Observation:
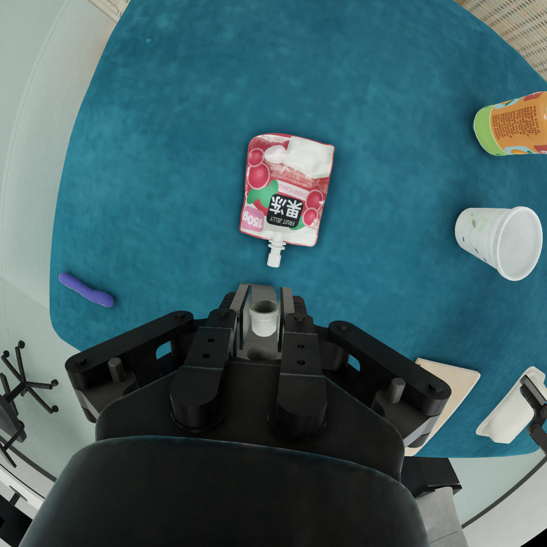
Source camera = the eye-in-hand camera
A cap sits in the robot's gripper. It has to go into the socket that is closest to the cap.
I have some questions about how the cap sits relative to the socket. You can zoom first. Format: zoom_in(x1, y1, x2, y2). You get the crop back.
zoom_in(200, 280, 330, 410)
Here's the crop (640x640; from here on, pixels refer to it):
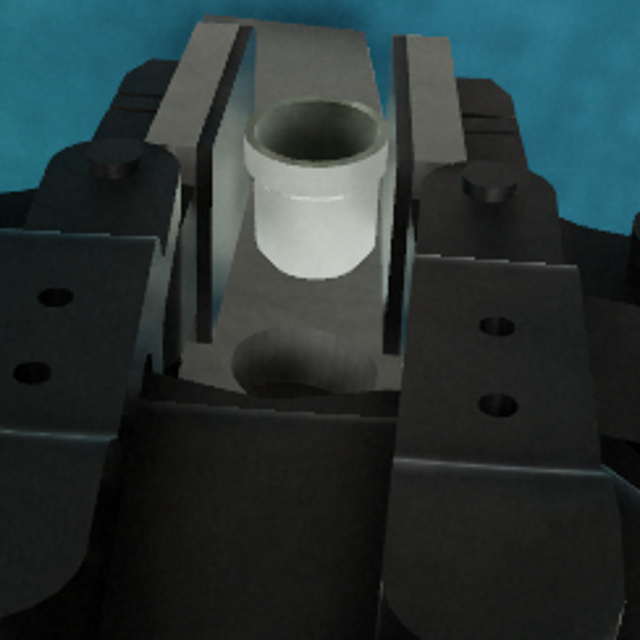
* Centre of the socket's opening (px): [305, 369]
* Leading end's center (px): [315, 250]
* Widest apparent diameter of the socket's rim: 149 px
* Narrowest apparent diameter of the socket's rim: 87 px
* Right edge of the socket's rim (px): [380, 380]
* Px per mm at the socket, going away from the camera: 4.1
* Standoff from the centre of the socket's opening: 25.8 mm
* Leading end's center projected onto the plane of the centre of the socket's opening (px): [290, 417]
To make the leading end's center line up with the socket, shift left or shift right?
Right
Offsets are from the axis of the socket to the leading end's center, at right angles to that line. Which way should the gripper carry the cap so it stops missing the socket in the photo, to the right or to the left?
It should carry it to the right.
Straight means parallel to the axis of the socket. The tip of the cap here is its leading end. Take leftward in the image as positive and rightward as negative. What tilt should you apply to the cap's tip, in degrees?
6.2°
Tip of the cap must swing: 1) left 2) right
1
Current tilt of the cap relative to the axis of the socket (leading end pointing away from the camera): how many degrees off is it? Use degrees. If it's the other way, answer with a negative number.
4.4
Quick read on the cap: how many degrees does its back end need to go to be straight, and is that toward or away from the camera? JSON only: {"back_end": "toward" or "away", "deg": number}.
{"back_end": "away", "deg": 4.4}
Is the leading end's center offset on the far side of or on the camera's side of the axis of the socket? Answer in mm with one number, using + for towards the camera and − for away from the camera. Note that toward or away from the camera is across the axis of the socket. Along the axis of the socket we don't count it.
11.4
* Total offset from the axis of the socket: 11.5 mm
